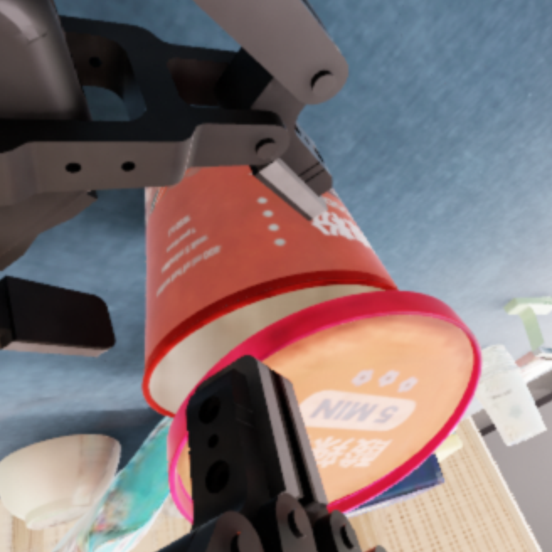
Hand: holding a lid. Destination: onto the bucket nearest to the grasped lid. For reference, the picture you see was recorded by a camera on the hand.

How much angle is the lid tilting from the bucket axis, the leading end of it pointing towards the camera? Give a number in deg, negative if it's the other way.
-14
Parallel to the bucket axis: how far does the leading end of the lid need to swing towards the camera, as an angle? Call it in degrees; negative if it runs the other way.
14
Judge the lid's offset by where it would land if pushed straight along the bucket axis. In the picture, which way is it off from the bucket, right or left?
right
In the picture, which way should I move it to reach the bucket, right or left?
left
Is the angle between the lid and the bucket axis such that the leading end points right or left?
Left
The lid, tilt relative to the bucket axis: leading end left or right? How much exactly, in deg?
Left, 3 deg
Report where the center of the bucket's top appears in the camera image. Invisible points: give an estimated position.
(287, 364)
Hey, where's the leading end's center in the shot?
(329, 410)
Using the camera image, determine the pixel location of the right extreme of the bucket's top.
(413, 320)
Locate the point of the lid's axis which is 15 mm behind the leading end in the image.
(344, 444)
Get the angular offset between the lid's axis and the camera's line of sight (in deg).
59 deg
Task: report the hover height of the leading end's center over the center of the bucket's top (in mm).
24 mm
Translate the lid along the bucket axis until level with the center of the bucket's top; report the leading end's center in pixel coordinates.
(310, 357)
